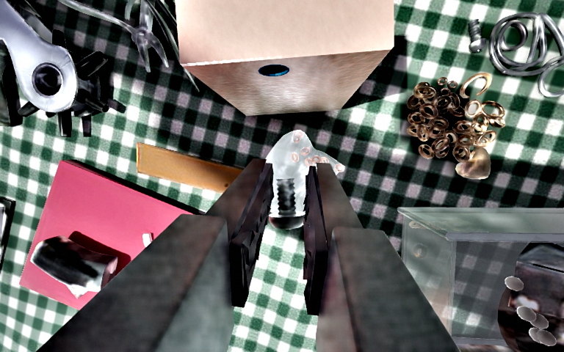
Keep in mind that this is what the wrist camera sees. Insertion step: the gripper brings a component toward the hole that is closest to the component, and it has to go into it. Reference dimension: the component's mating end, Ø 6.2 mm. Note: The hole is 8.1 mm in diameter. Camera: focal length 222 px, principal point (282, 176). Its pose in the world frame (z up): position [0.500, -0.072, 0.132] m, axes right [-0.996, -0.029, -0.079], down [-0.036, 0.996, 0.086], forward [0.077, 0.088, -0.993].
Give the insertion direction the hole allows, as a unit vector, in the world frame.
[0.07, -1.00, 0.00]
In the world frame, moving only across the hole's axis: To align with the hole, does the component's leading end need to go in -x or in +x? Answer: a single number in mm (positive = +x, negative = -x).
1.7
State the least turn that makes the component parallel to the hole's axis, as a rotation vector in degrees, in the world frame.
[-5, 0, -1]
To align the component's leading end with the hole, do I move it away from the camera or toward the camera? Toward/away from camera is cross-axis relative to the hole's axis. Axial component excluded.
toward
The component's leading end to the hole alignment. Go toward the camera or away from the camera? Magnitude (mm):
toward, 3.7 mm
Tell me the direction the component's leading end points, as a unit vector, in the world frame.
[0.09, -0.99, -0.09]
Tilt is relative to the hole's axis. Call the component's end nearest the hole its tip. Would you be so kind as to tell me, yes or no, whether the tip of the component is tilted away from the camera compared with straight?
Yes
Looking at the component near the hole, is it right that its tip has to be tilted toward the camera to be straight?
Yes
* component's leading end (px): (285, 178)
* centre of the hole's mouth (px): (273, 70)
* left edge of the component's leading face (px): (275, 179)
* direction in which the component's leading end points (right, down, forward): [-0.05, -1.00, 0.01]
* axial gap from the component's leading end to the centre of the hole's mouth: 32.5 mm
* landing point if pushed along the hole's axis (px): (280, 75)
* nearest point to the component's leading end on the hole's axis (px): (278, 180)
